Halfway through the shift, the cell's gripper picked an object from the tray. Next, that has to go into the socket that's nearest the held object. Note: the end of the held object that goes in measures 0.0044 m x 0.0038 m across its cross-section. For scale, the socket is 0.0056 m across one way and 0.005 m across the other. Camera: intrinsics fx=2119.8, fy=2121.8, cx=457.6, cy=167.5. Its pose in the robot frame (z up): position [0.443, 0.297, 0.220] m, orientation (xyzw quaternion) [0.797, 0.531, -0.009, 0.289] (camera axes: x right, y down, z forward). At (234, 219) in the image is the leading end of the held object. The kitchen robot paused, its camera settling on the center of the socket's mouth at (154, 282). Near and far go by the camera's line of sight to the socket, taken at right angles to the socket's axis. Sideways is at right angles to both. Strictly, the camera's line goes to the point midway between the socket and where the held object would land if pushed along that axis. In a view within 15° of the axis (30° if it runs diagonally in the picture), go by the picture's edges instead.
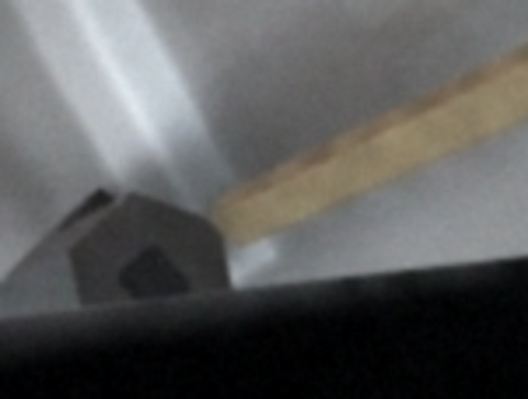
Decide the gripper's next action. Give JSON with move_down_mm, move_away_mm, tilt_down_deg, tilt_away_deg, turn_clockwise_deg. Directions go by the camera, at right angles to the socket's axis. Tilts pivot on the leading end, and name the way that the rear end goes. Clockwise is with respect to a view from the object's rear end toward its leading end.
{"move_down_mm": 2.2, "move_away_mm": -8.9, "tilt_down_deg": 0, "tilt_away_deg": -9, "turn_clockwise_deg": 9}

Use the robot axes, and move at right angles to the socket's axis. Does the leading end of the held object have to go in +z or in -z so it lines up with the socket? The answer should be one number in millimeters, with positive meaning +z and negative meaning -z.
+7.9

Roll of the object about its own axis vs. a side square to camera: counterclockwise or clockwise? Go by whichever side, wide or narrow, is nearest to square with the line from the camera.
Counterclockwise

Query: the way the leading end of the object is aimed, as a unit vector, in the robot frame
[0.19, -0.91, -0.36]
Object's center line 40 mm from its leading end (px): (489, 99)
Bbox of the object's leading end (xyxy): [206, 189, 262, 250]
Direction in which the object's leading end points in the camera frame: [-0.57, 0.25, 0.78]
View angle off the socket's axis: 21 degrees
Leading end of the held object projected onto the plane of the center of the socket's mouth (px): (227, 223)
